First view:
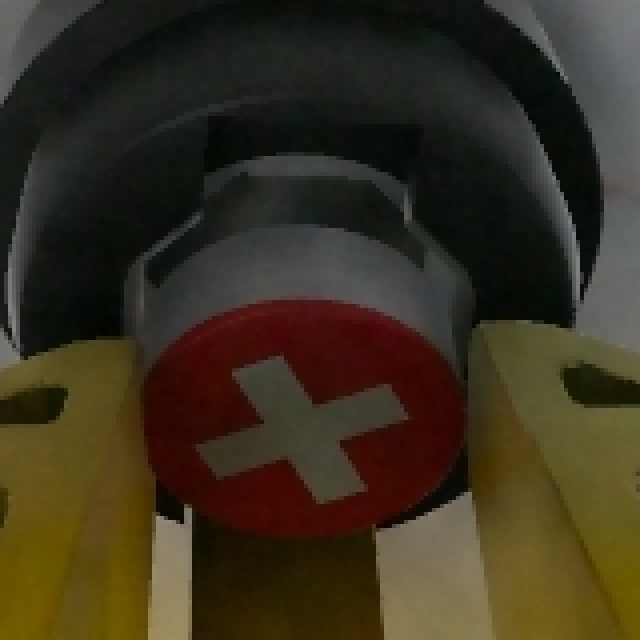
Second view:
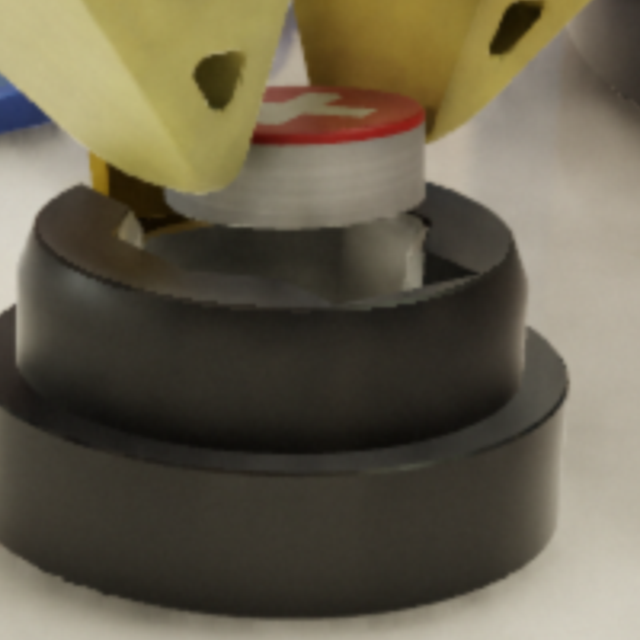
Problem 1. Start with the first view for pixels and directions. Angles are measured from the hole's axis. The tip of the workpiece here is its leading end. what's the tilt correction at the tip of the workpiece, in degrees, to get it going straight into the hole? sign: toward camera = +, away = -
-6°

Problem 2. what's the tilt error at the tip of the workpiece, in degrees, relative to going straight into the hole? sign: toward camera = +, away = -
+6°

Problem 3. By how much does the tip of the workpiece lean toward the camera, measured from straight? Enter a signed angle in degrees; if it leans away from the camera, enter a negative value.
6°

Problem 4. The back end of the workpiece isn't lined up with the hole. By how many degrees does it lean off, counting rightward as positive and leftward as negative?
-2°

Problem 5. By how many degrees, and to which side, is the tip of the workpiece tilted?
2° to the right

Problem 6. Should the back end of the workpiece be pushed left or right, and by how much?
Right, 2°
